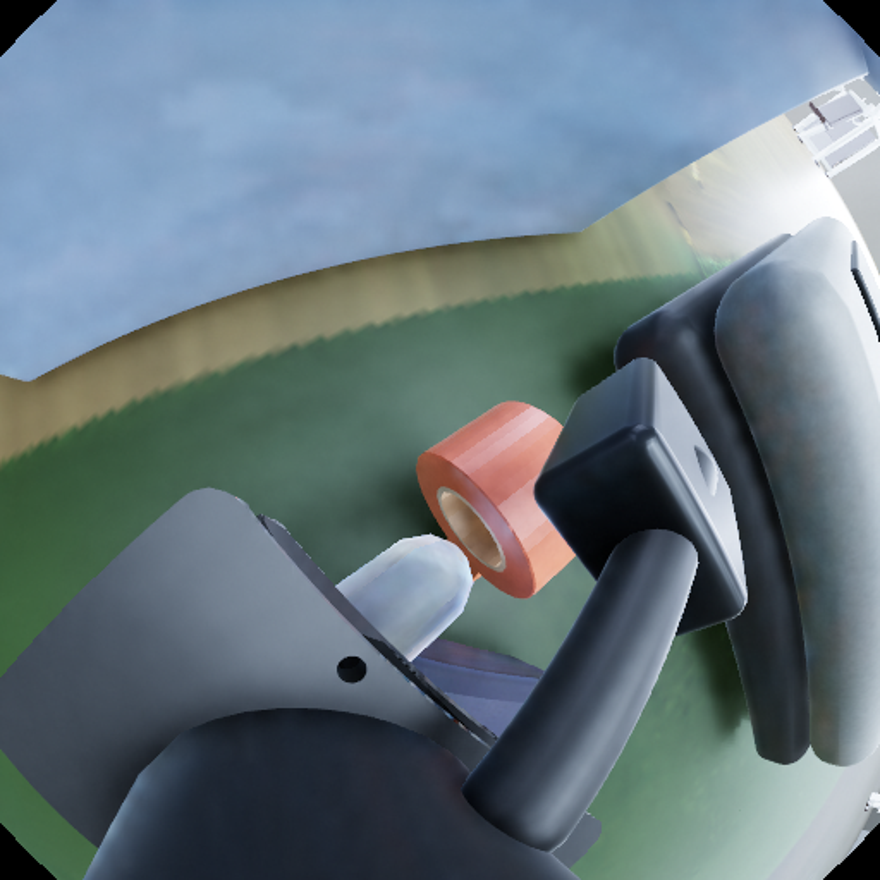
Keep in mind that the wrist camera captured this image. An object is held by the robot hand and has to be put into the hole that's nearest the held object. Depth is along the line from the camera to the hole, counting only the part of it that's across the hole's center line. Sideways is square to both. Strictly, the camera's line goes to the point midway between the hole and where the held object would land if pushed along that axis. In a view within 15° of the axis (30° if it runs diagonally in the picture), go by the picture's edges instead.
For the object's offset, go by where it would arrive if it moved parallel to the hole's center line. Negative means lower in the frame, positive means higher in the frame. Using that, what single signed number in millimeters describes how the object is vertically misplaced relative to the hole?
-4.1 mm
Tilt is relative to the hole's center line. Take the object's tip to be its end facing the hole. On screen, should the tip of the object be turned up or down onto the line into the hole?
down
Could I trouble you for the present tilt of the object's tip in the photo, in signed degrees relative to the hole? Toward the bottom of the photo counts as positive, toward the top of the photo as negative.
-3°
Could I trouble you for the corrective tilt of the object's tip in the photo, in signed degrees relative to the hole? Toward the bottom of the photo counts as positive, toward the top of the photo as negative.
+3°
